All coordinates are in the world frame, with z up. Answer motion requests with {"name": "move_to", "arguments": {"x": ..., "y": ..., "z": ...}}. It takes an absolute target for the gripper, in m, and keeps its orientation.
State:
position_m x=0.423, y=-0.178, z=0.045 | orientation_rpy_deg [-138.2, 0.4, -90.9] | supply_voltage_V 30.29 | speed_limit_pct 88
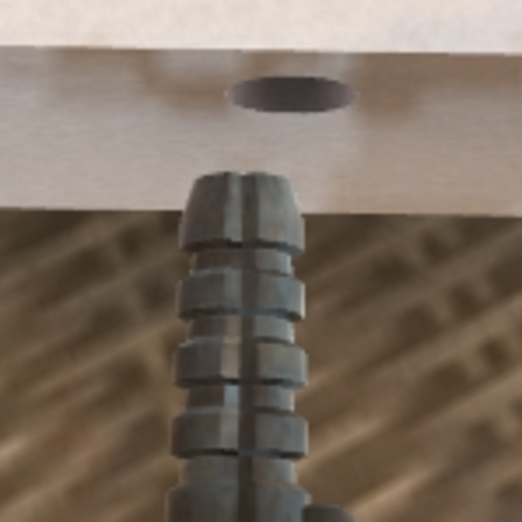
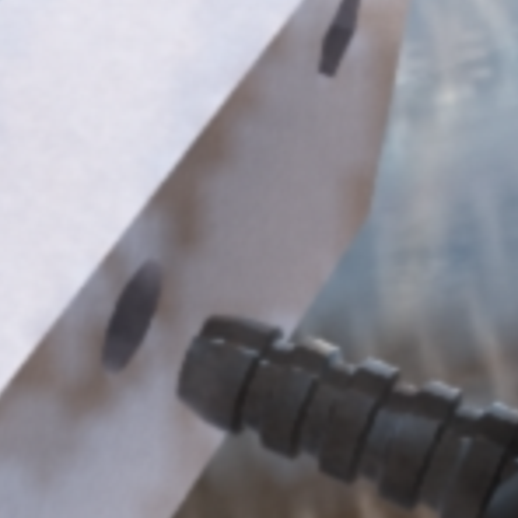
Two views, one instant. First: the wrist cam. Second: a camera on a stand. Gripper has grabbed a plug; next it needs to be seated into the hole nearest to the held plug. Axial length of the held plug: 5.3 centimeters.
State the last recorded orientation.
[-138.2, 0.4, -90.9]

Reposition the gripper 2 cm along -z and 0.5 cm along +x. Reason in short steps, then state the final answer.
Now at x=0.423, y=-0.178, z=0.045
Move by x=0.005, y=0.000, z=-0.020
x: 0.423 + 0.005 = 0.428
y: -0.178 + 0.000 = -0.178
z: 0.045 - 0.020 = 0.025
So: {"name": "move_to", "arguments": {"x": 0.428, "y": -0.178, "z": 0.025}}
